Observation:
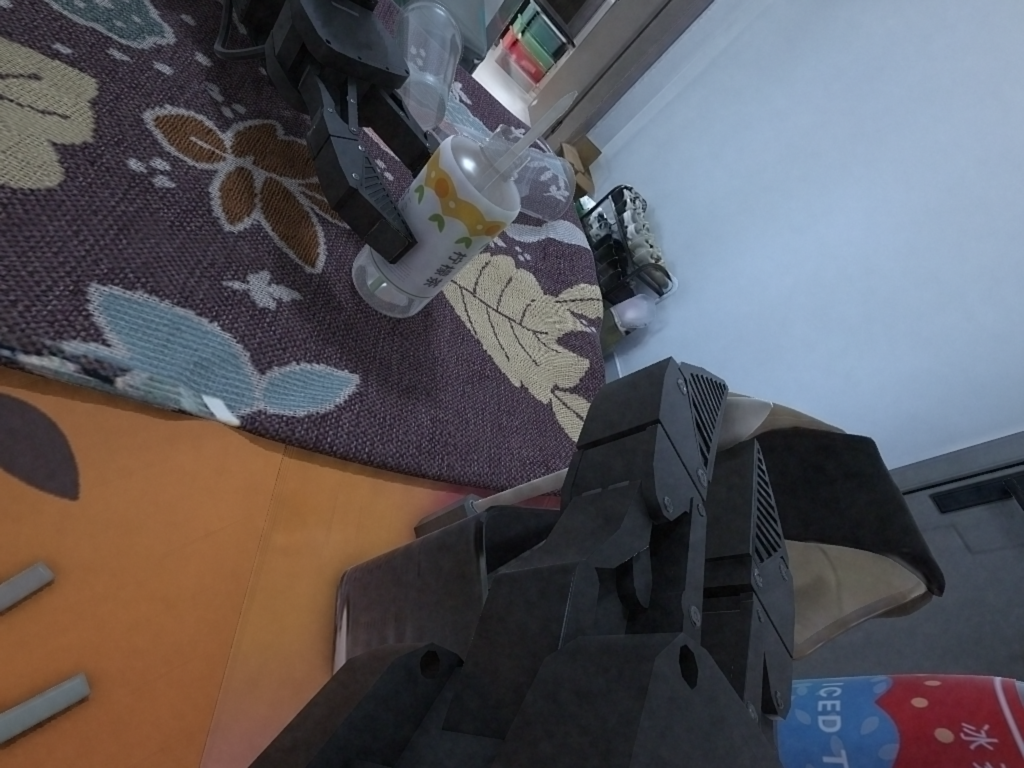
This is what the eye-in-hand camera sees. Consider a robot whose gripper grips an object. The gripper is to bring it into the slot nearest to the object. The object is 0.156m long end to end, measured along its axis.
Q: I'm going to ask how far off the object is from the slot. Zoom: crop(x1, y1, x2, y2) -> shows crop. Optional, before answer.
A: crop(430, 450, 530, 550)
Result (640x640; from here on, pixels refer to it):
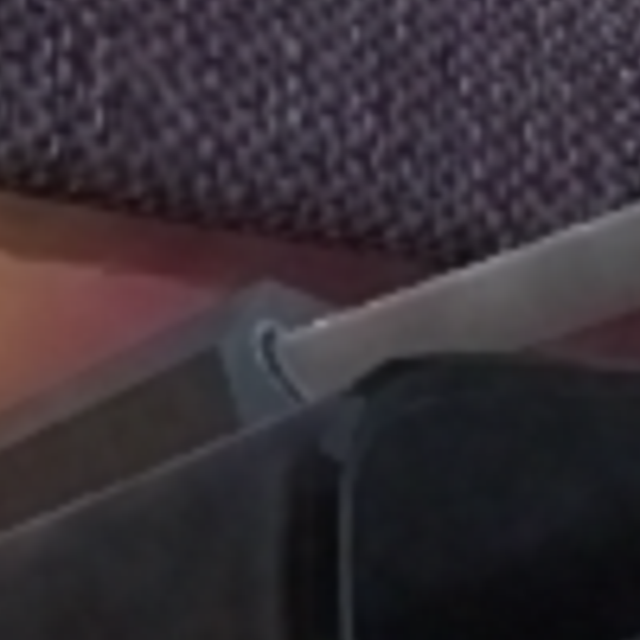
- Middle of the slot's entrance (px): [299, 376]
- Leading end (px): [300, 377]
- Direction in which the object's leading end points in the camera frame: [-0.73, 0.40, 0.55]
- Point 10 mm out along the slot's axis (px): [368, 344]
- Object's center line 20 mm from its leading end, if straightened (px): [448, 309]
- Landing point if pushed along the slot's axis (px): [258, 396]
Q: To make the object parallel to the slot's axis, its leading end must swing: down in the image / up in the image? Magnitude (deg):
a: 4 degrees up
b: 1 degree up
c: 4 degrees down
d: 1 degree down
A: c
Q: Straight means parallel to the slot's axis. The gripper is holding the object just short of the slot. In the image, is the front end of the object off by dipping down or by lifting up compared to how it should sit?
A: up
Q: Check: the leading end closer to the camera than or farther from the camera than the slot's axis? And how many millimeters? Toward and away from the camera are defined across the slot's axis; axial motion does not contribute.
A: 5.2 mm closer
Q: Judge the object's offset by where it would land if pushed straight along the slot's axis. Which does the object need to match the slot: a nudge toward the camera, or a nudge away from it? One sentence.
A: It needs a nudge away from the camera.
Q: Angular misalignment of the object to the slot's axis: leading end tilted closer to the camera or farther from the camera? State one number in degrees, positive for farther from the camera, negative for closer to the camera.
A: -4
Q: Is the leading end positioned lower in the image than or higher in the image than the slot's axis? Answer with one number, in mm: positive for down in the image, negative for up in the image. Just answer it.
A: 0.1
